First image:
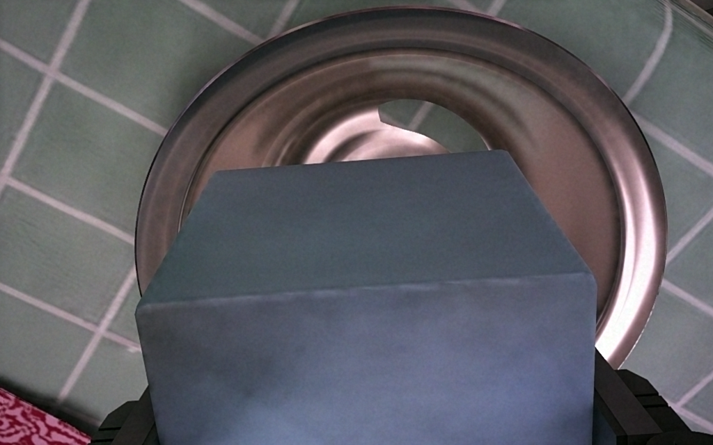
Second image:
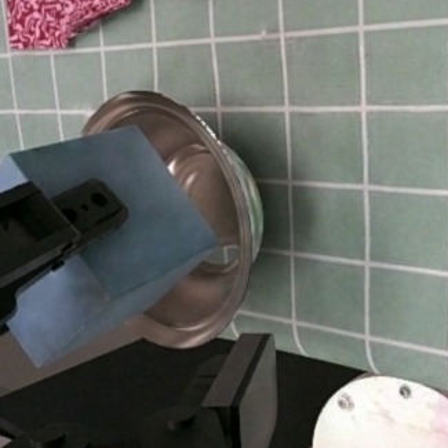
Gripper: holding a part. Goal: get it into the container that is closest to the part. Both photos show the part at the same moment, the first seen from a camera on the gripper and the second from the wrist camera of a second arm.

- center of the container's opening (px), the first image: (402, 274)
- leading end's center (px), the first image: (371, 299)
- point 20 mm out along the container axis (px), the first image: (409, 319)
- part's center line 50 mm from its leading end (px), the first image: (378, 421)
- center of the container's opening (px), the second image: (151, 223)
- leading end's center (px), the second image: (143, 220)
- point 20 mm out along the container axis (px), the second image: (120, 231)
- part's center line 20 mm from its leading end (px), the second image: (112, 232)
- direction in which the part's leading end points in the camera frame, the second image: [0.45, -0.28, 0.85]
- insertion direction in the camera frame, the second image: [0.53, -0.19, 0.83]
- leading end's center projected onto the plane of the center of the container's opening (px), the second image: (160, 216)
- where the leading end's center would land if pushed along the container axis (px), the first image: (369, 275)
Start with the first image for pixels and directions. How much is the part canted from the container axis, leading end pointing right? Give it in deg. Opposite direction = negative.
0.1
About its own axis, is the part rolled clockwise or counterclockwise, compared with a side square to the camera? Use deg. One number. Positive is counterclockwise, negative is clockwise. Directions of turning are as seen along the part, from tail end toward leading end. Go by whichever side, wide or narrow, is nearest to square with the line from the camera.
0.9
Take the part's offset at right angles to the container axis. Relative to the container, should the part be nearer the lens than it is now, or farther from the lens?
Farther
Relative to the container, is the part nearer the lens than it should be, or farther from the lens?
Nearer
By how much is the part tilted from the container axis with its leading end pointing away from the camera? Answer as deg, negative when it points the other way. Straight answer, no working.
7.0
